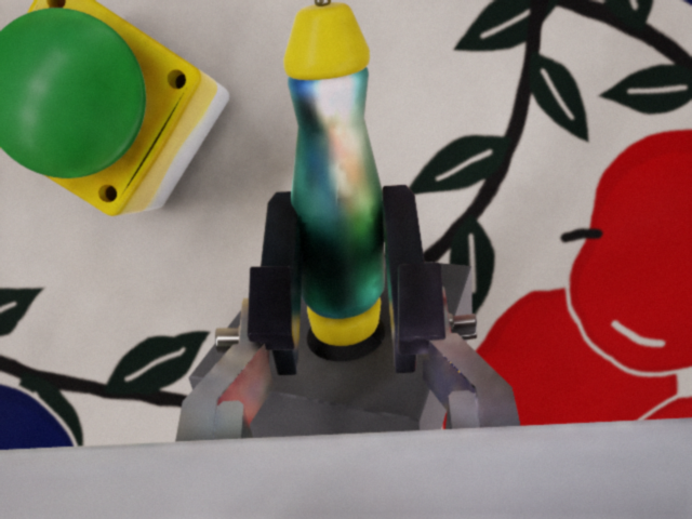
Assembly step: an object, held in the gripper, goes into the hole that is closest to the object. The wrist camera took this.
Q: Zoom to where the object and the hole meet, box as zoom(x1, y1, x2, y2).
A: zoom(150, 0, 540, 390)
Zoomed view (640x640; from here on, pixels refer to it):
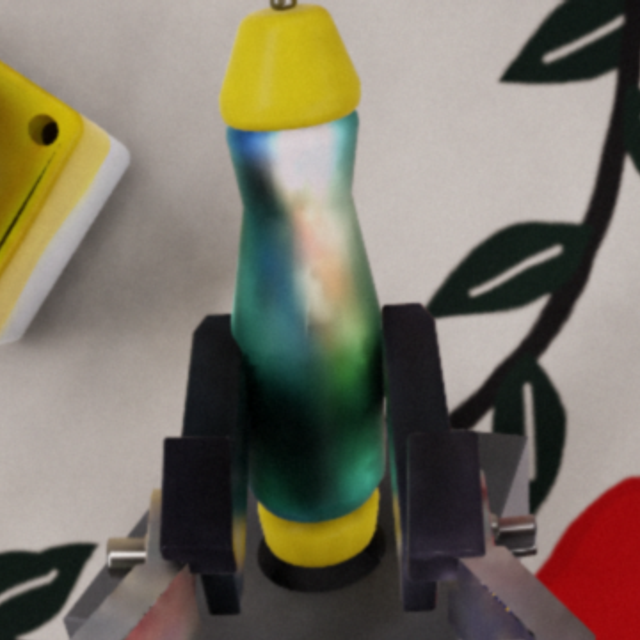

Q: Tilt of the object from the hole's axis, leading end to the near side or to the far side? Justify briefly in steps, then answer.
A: If it were straight, the object would be seen about 51° from end-on
It's seen about 54° from end-on
Its rear end leans 54 - 51 = 3° to the far side, so its leading end points to the near side
So: near side

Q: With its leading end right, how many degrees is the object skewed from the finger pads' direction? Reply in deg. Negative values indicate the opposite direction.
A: 2

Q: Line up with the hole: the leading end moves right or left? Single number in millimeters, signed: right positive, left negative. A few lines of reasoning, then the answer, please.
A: Leading end at (321, 537), hole at (321, 547)
Gap along the axis ≈ 4.0 mm
Pushed straight in, it lands at (323, 552)
Its miss has a component of 1.1 px right
Scale that way ≈ 4.73 px/mm
Offset = 1.1 / 4.73 = 0.2 mm
So: -0.2

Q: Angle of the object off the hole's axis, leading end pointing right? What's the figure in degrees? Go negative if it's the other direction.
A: -1

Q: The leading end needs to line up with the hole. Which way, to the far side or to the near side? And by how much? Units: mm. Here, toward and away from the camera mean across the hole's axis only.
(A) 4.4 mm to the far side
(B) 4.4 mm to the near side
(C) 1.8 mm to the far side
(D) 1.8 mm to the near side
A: C

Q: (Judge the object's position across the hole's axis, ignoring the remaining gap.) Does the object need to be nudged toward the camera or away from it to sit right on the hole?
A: Away from it

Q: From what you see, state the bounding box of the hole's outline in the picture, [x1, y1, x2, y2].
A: [256, 506, 386, 592]

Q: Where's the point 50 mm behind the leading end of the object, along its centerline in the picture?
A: (292, 319)

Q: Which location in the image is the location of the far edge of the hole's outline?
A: (315, 507)

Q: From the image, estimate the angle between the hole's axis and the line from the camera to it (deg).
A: 51 degrees
